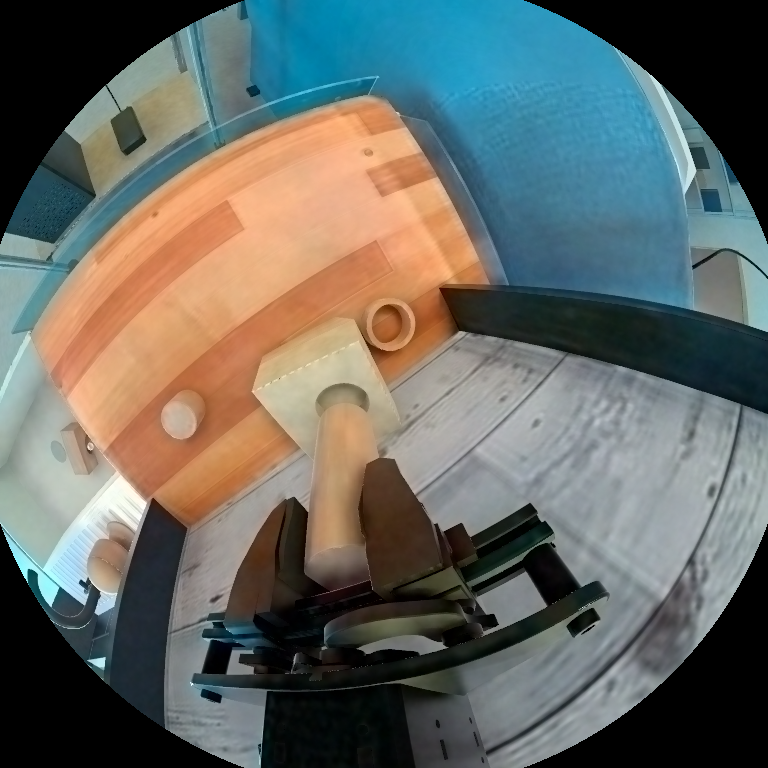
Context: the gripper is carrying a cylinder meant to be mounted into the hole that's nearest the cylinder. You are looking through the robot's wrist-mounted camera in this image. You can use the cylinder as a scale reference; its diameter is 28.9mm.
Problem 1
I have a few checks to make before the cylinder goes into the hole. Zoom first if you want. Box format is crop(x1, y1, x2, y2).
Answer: crop(210, 310, 540, 640)
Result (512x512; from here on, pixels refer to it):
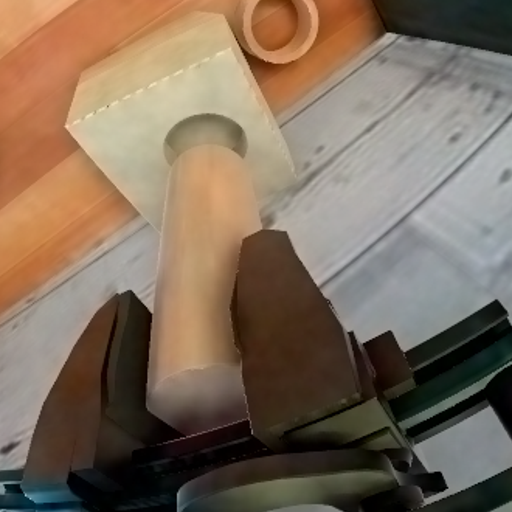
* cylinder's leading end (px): (209, 182)
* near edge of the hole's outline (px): (201, 113)
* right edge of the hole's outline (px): (247, 143)
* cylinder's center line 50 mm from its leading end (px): (214, 275)
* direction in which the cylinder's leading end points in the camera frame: [-0.14, -0.34, 0.93]
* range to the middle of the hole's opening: 16.2 cm
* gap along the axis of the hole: 14 mm
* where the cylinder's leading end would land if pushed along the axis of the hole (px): (206, 155)
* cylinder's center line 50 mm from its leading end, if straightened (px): (227, 307)
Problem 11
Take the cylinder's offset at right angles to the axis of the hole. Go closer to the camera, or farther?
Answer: Closer.
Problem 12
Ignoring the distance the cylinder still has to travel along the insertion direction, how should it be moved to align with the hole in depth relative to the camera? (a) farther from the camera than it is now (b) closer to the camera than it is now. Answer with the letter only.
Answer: b
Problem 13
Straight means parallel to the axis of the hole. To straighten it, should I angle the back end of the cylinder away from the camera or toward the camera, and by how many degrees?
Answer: Away from the camera, 16 degrees
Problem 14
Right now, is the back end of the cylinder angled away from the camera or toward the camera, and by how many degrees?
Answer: Toward the camera, 16 degrees
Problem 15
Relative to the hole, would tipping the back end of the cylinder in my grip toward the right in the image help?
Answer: Yes
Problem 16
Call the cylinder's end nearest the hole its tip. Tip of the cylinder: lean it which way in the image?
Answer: Left
